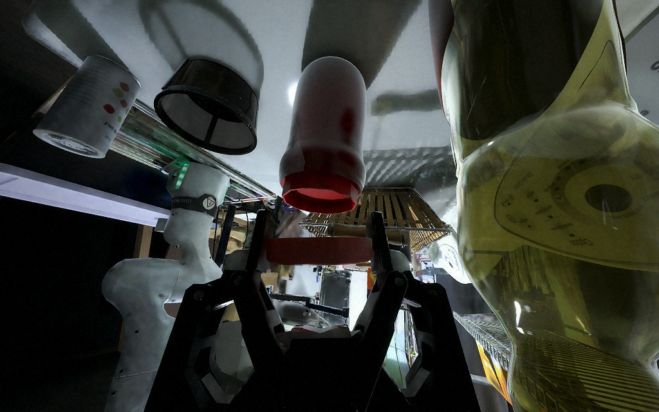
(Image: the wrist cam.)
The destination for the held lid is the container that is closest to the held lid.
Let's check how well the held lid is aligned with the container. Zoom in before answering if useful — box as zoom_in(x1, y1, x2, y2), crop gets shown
zoom_in(220, 120, 410, 310)
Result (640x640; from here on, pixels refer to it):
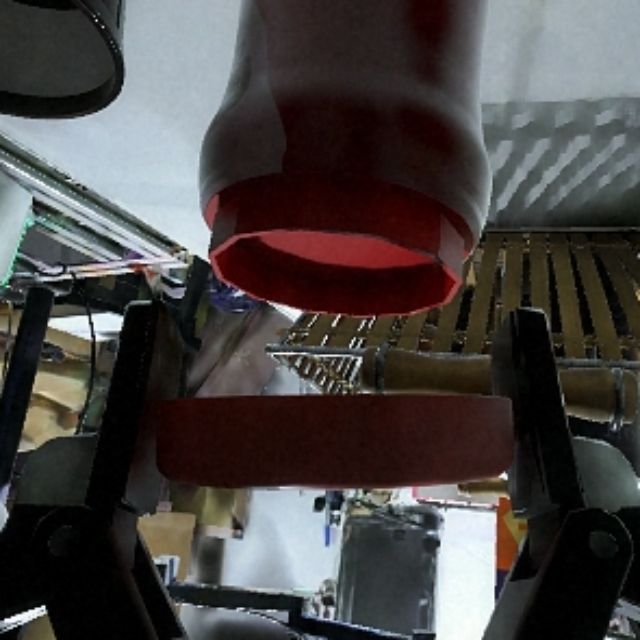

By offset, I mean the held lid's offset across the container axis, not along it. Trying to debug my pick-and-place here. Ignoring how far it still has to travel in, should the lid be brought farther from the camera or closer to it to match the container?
Farther

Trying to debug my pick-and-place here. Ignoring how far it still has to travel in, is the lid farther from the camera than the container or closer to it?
Closer

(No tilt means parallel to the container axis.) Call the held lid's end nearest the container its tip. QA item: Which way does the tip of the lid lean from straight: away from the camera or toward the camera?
The tip leans 8° toward the camera.

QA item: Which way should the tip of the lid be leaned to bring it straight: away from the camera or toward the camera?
The tip should be leaned 8° away from the camera.

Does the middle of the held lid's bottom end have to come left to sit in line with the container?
Yes

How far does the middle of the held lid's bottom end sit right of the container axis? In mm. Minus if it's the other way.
3
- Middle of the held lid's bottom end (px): [337, 400]
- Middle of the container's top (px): [335, 280]
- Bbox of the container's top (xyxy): [208, 228, 459, 318]
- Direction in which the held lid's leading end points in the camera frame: [-0.01, -0.98, 0.19]
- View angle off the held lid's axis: 88°
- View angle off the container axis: 70°
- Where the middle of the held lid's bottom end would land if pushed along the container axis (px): [352, 252]
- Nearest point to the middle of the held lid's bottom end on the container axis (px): [320, 412]
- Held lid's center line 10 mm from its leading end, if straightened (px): [331, 453]
